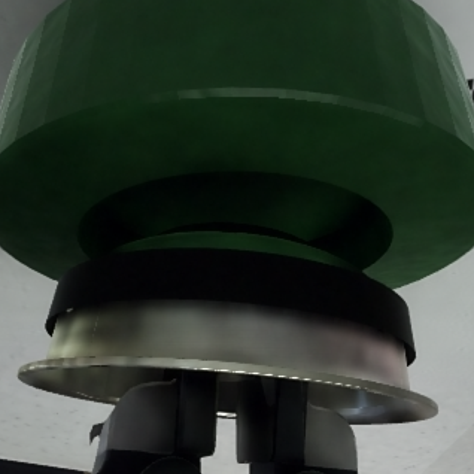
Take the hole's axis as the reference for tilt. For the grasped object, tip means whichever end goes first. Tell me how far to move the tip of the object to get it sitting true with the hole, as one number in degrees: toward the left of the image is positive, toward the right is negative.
4°

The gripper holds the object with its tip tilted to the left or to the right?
The tip is tilted to the right.

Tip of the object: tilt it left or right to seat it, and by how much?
Left by 4°

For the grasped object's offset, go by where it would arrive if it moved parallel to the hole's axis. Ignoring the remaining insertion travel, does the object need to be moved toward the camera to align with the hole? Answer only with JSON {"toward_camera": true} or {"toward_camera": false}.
{"toward_camera": false}
